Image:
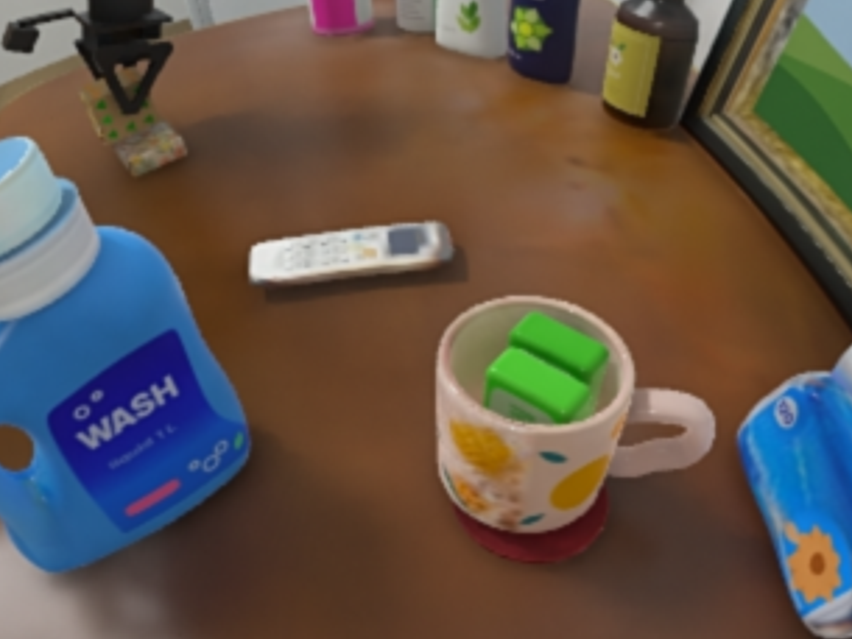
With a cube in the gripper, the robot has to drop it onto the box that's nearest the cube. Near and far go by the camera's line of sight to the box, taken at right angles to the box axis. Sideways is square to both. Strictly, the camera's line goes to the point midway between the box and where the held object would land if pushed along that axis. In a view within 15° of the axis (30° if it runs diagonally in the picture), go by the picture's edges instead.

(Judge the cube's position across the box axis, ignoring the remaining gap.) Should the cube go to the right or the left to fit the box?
It should go to the right.
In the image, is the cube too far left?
Yes
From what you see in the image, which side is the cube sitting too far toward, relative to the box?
The left
